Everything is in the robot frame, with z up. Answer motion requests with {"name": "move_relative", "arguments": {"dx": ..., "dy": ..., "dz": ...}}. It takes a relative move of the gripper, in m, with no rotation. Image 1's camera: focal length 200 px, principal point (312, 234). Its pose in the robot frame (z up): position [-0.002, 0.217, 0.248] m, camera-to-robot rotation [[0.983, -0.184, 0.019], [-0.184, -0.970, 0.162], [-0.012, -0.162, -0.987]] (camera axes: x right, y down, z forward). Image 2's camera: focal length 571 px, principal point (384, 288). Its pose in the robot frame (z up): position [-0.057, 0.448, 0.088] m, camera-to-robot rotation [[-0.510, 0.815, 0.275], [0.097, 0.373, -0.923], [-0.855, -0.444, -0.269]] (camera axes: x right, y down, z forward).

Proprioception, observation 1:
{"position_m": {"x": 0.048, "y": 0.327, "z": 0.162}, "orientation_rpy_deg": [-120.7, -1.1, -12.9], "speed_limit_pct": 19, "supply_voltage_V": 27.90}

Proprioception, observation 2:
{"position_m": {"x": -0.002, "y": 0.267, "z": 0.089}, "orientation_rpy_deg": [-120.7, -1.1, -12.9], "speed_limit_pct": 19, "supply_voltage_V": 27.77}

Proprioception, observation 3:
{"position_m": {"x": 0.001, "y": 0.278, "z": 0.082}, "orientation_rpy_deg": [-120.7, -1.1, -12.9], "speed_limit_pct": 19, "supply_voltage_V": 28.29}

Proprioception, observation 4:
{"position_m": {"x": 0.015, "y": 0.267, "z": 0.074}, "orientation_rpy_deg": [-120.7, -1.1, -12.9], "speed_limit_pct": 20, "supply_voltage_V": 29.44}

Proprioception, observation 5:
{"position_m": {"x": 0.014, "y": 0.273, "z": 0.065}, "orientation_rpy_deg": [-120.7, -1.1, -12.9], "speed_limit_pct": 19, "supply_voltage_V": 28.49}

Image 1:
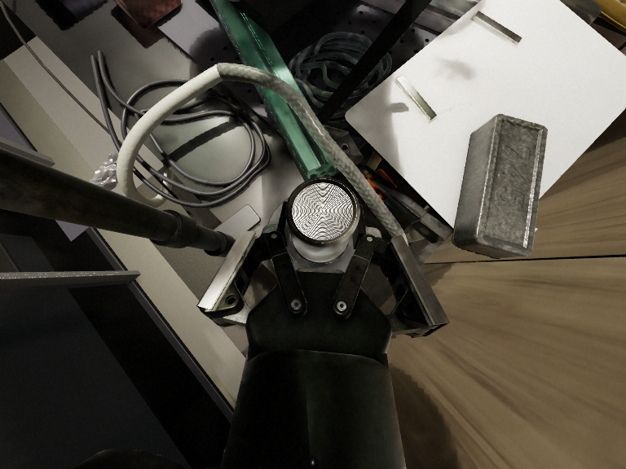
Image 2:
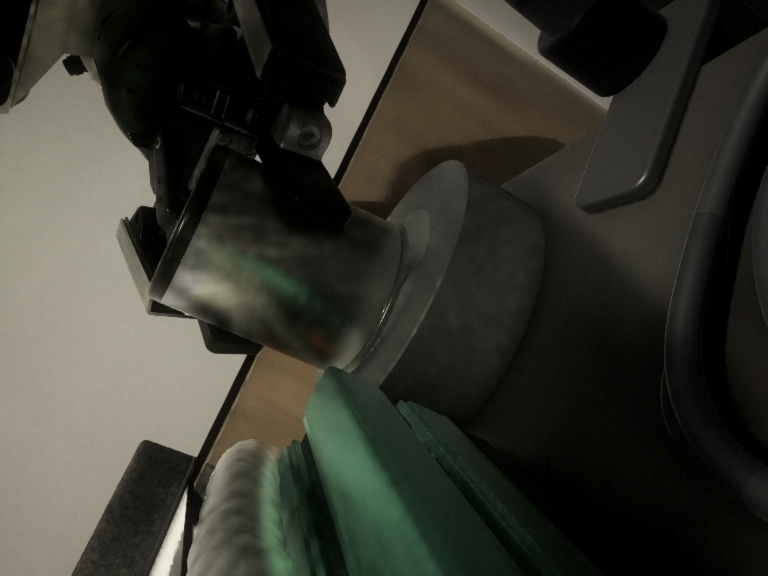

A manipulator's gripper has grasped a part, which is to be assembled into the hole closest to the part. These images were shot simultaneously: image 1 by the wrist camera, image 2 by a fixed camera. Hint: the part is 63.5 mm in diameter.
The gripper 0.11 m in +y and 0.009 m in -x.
{"name": "move_relative", "arguments": {"dx": -0.009, "dy": 0.110, "dz": 0.000}}
